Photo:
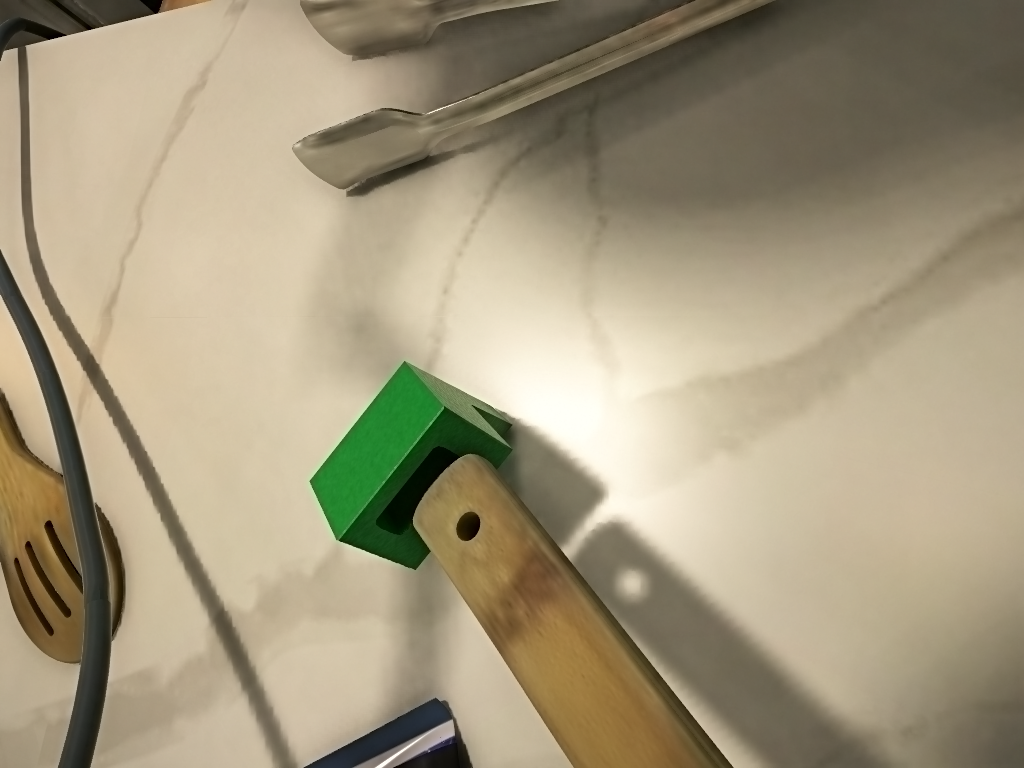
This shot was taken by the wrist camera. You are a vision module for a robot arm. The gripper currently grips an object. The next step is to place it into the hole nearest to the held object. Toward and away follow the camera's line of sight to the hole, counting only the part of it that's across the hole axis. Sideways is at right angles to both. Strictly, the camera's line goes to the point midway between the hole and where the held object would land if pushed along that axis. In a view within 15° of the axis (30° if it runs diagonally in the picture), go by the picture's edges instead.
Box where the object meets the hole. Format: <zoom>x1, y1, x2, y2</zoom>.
<zoom>250, 258, 760, 768</zoom>
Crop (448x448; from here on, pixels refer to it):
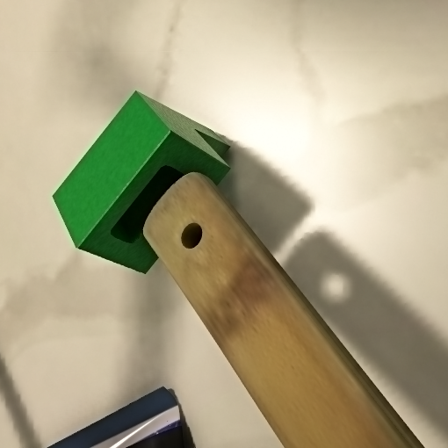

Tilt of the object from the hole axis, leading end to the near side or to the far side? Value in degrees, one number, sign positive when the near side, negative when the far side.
6.0

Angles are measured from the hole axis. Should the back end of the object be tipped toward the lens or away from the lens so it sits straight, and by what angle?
Toward the lens, 6.0°

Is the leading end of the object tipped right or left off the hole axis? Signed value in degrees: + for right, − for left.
-0.3
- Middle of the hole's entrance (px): (148, 205)
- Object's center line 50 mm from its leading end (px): (260, 322)
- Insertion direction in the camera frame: [-0.48, -0.44, 0.76]
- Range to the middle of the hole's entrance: 18.5 cm
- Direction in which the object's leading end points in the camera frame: [-0.52, -0.51, 0.69]
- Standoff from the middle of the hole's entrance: 3 mm
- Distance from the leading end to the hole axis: 6 mm
